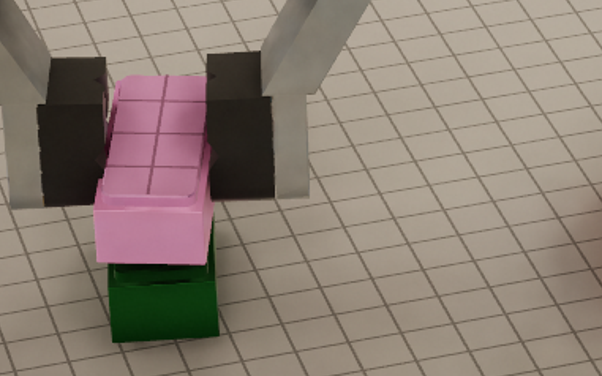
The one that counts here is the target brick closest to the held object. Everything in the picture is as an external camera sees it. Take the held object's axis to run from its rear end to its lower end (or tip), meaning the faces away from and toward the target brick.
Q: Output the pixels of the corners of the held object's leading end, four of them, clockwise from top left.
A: (119,131), (224,132), (206,264), (96,262)
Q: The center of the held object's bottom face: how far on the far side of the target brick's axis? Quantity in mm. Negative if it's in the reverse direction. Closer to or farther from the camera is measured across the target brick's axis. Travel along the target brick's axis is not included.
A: -2.8
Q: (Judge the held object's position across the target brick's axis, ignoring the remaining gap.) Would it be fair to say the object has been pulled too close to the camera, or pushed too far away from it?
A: pulled
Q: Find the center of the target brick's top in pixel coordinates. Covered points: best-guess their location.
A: (159,217)
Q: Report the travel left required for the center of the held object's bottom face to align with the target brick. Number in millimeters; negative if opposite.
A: 0.5
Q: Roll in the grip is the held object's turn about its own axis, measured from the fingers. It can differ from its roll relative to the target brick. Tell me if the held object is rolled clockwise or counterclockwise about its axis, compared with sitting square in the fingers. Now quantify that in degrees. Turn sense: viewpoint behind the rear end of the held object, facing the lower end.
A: clockwise, 5°
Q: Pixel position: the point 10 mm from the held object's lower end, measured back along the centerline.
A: (158,142)
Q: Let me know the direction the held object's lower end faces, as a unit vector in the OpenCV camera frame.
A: [0.01, 0.78, 0.63]
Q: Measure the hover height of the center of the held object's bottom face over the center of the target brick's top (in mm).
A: 5.2 mm
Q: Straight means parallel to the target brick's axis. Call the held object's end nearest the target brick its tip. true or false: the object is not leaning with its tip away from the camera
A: false
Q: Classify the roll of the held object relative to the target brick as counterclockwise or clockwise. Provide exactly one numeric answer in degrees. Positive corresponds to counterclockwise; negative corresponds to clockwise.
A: -6
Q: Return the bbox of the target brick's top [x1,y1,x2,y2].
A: [112, 164, 208, 272]
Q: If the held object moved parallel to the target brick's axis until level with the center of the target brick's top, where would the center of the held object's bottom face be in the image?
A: (164,226)
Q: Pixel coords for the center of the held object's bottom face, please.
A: (161,196)
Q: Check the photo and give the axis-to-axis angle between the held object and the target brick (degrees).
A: 7°
